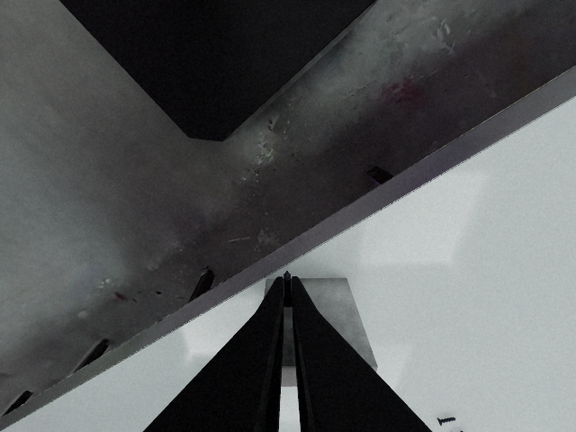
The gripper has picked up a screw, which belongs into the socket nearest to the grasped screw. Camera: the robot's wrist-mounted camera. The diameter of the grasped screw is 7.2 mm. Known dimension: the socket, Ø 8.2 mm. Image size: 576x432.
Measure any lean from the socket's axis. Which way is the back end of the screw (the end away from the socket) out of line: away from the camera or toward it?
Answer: Away from the camera

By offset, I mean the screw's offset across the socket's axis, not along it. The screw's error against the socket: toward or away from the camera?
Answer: Away

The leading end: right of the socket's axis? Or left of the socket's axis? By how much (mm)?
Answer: left, 2.9 mm

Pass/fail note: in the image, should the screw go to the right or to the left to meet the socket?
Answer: To the right

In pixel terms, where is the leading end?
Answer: (287, 302)

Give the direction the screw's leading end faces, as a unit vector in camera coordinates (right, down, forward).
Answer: [0.02, 0.93, 0.36]

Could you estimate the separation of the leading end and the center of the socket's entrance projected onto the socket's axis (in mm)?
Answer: 19.7 mm

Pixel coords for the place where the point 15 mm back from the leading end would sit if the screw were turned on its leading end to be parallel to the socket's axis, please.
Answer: (287, 279)

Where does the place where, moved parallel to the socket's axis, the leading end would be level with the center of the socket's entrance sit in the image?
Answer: (288, 328)
